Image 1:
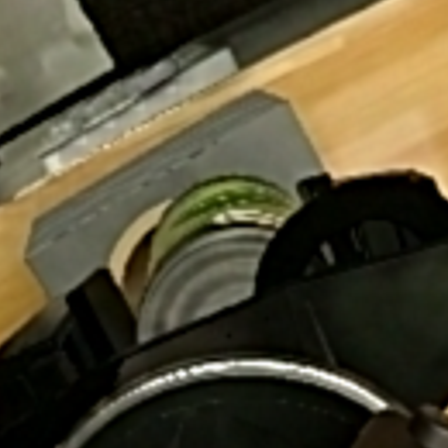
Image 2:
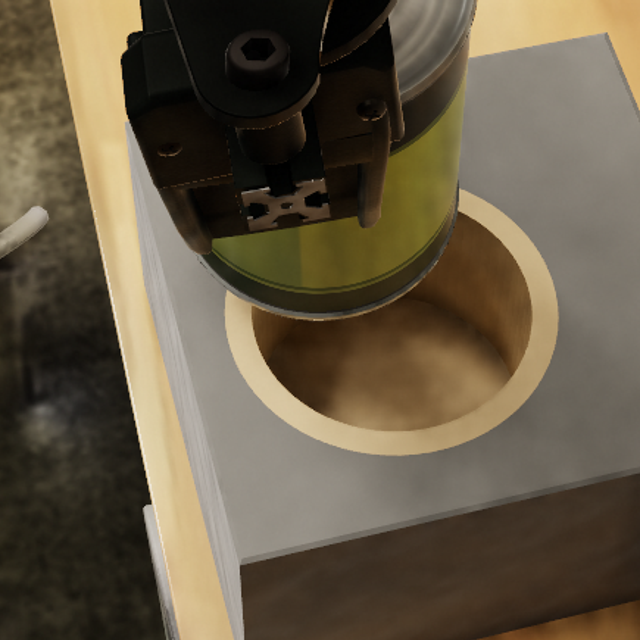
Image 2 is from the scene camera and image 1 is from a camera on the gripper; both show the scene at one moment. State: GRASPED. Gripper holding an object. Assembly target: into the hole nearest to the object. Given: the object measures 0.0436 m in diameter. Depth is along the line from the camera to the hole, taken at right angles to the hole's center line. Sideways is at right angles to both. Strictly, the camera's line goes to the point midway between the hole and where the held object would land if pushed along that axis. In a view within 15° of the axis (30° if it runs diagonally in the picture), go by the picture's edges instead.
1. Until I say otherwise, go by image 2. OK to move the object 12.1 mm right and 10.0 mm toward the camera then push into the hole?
Not yet. Swing the object's back end 7.3° away from the camera, pivoting on its leading end. Then make that move, and guide it straight in.

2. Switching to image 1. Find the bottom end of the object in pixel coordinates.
x=233, y=253

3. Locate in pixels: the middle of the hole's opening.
x=200, y=287

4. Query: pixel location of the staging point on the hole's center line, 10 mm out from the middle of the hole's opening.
x=204, y=297

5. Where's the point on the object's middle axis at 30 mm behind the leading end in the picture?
x=238, y=288

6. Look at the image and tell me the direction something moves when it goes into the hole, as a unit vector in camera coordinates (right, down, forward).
[-0.20, -0.30, 0.93]

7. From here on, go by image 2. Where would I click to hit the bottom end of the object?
x=319, y=197

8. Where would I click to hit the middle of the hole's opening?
x=392, y=309

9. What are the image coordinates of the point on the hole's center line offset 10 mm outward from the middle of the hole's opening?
x=394, y=274

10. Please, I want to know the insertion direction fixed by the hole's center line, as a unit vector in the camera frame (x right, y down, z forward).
[-0.07, 0.53, 0.85]

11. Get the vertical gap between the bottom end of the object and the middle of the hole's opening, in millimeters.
16.3 mm

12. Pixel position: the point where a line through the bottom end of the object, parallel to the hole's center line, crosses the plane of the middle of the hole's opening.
x=319, y=255

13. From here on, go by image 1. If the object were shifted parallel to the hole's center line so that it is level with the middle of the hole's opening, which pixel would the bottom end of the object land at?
x=224, y=238
